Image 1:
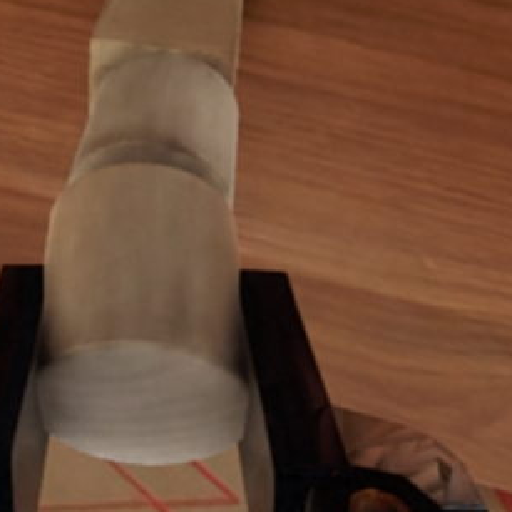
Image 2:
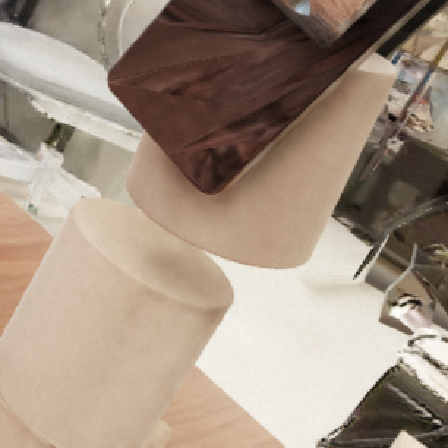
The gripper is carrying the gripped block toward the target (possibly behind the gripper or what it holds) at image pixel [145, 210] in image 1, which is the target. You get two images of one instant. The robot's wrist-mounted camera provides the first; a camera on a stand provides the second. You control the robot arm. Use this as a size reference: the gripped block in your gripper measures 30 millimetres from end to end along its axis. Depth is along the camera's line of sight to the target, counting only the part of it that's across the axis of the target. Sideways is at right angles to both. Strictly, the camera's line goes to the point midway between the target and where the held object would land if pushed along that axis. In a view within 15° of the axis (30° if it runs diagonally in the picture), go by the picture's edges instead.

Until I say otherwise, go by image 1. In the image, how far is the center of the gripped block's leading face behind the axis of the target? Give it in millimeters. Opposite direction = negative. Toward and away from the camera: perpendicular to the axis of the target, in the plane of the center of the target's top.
-5.7

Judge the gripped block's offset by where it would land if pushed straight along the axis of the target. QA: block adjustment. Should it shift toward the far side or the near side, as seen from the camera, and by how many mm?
Far side, 5.7 mm

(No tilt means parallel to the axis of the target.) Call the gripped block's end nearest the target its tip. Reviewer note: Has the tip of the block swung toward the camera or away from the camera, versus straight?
The tip has swung 4.7° toward the camera.

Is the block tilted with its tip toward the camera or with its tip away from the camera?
It's tilted 4.7° with its tip toward the camera.

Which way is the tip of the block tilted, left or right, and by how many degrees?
Left, 9.0 degrees

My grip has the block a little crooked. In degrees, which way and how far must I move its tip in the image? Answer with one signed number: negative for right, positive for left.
-9.0°
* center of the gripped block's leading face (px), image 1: (141, 227)
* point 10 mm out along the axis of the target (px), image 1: (136, 252)
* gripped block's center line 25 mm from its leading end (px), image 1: (140, 376)
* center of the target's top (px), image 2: (154, 247)
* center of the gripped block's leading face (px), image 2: (216, 214)
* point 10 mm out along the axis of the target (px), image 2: (186, 193)
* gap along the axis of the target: 10.1 mm
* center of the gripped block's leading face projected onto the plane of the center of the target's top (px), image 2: (182, 269)
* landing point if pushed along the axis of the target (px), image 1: (150, 185)
